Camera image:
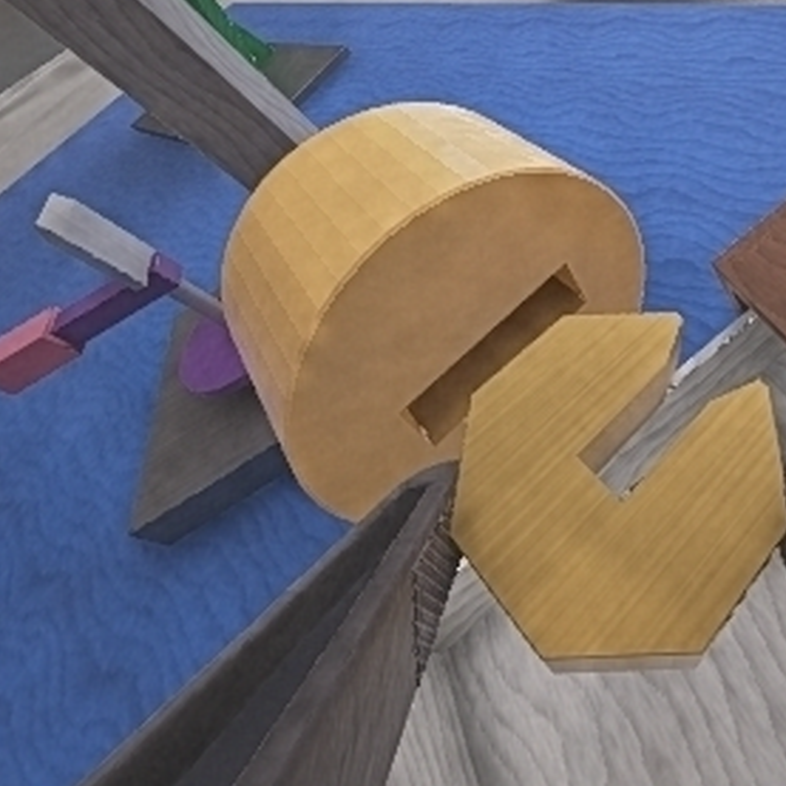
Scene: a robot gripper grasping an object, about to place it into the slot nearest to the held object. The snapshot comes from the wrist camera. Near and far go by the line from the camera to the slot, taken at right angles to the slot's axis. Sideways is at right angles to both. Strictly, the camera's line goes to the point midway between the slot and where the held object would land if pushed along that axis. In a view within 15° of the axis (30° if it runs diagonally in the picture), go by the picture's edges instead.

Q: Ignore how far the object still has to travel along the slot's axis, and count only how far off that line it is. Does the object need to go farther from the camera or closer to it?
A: Farther from the camera, by 25.5 mm.
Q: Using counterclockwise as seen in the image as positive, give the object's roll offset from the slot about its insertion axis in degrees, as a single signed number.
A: -8
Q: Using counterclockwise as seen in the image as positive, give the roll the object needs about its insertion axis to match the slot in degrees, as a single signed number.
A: 8
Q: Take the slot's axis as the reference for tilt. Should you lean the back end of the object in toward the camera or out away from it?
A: toward
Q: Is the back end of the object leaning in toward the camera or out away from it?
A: away
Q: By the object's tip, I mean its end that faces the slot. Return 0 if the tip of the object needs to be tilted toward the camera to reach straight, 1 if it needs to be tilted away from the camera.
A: 1
